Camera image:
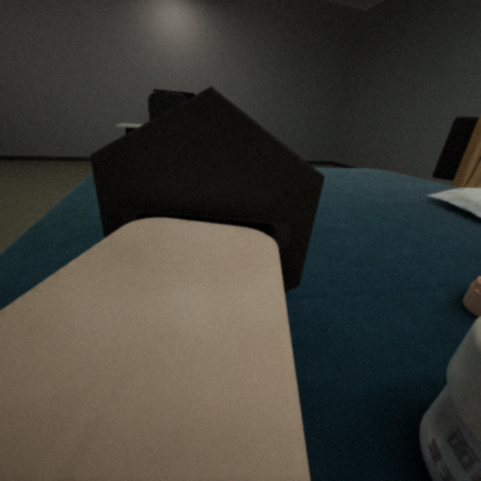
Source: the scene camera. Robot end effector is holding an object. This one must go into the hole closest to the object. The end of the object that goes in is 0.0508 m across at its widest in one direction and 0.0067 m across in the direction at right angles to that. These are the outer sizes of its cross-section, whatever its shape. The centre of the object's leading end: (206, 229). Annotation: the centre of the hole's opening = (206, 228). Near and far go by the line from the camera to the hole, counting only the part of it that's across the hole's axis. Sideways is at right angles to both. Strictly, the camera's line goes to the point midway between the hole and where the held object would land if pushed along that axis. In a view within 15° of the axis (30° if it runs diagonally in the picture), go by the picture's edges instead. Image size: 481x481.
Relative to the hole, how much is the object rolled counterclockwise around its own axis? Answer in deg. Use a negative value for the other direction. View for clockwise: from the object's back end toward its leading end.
-0.2
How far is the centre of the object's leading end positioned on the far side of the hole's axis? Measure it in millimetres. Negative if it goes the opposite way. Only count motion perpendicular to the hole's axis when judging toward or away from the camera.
-2.4
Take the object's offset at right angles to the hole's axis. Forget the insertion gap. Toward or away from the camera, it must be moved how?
Away from the camera
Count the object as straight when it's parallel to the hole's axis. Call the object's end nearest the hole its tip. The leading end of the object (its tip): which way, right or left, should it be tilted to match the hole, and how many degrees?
Left, 4.3°
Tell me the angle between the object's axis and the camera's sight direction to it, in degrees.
25.1°
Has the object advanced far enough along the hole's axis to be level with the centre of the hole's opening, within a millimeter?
no
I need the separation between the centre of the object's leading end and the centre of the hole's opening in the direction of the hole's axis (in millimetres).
5.9 mm
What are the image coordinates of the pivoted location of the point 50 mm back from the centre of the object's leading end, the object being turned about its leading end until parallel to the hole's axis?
(168, 339)
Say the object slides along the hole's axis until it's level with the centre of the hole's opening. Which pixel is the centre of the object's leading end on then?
(208, 223)
